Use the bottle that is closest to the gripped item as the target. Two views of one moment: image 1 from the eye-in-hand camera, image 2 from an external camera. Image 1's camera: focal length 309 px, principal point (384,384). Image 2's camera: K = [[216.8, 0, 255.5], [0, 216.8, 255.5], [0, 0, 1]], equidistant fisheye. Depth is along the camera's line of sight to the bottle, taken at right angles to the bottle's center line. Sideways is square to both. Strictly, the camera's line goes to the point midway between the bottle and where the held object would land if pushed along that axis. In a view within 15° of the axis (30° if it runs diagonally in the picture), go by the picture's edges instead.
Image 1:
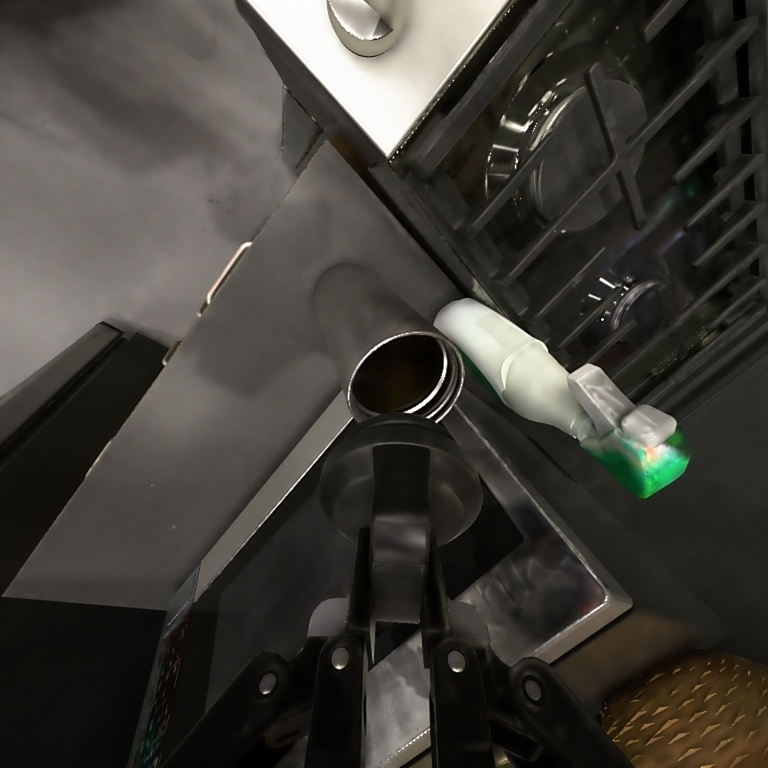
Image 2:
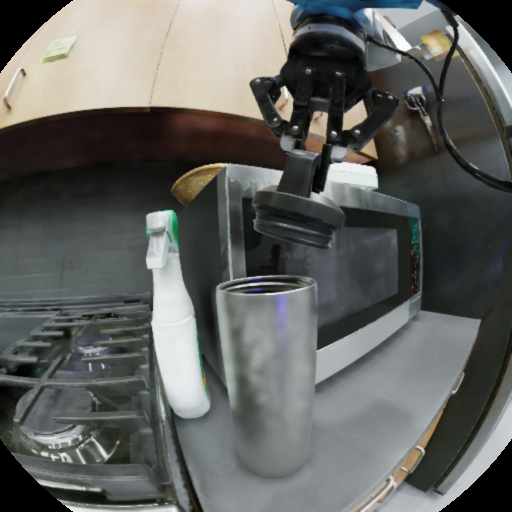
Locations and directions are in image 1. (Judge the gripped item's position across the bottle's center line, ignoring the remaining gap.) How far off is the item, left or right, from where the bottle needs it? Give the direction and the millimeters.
23.3 mm left
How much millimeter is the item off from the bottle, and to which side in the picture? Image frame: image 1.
23.3 mm to the left
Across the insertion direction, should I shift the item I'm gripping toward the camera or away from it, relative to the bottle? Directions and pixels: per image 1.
I should shift it toward the camera.
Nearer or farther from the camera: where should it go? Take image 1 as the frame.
nearer
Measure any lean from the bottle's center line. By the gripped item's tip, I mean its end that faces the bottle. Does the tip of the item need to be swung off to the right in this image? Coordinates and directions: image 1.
No.
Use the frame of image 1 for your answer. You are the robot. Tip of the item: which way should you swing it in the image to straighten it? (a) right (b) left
b
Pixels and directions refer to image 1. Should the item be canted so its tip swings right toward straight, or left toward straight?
Left
